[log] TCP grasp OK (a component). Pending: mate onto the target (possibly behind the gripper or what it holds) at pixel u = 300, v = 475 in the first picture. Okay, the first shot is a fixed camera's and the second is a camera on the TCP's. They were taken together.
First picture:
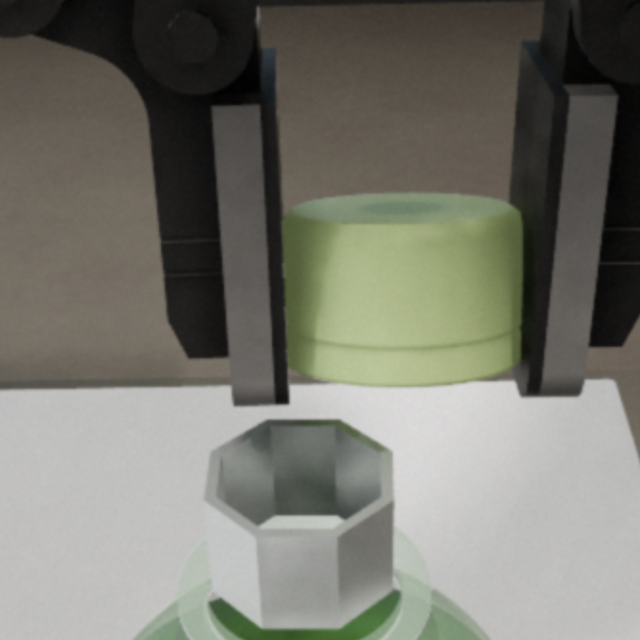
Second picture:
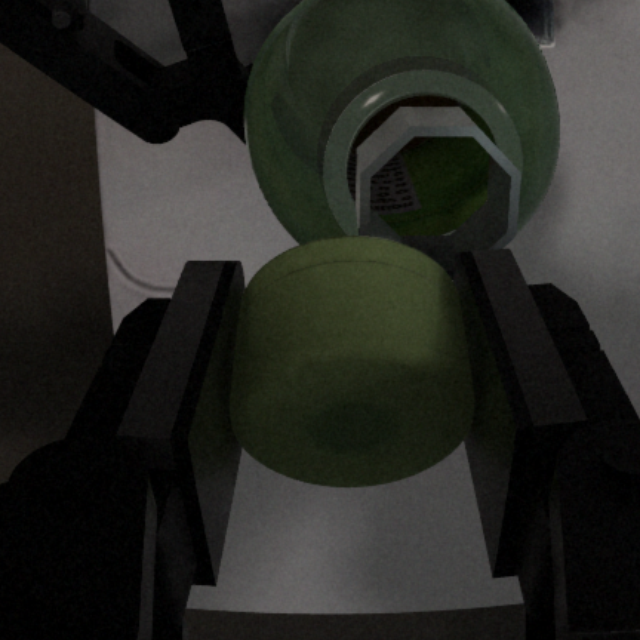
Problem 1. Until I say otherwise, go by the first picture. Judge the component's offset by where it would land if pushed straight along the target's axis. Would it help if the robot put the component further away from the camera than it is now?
No
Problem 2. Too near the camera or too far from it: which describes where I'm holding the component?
Too far from it.
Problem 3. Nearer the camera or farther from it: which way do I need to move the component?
Nearer the camera.
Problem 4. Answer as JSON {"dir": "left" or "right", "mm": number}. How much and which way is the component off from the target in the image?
{"dir": "right", "mm": 12.4}
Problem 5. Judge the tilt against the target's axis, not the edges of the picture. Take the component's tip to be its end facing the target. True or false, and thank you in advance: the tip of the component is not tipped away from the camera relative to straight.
True
